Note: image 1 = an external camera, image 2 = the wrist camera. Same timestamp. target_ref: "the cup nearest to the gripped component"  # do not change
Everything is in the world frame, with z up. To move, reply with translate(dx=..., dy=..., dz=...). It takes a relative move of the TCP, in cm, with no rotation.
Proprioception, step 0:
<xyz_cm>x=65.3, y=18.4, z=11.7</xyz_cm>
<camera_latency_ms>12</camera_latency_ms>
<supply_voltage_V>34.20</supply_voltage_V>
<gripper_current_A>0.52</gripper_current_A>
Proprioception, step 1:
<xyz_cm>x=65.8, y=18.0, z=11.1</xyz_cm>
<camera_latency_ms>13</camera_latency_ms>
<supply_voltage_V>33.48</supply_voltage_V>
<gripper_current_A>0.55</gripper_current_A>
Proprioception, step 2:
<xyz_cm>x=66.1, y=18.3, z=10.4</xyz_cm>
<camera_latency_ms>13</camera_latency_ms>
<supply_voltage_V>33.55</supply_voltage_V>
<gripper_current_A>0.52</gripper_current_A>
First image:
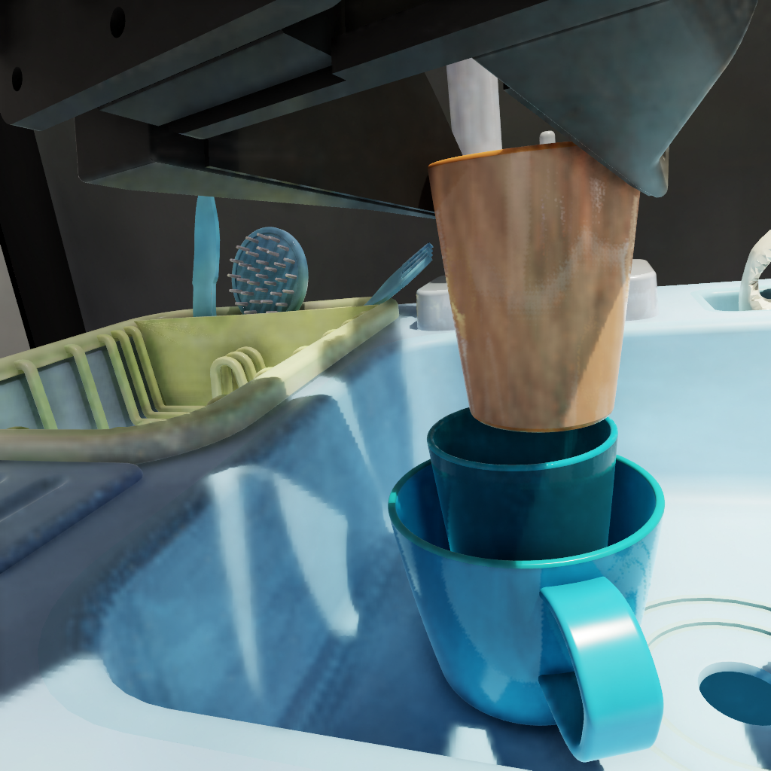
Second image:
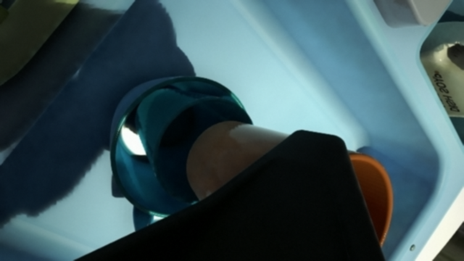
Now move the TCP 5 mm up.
translate(dx=0.0, dy=0.0, dz=0.5)
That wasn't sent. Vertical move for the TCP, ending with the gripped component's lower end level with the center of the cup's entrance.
translate(dx=0.0, dy=0.0, dz=-0.4)
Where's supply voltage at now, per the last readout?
33.55 V
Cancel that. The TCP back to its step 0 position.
translate(dx=-0.8, dy=0.1, dz=1.3)
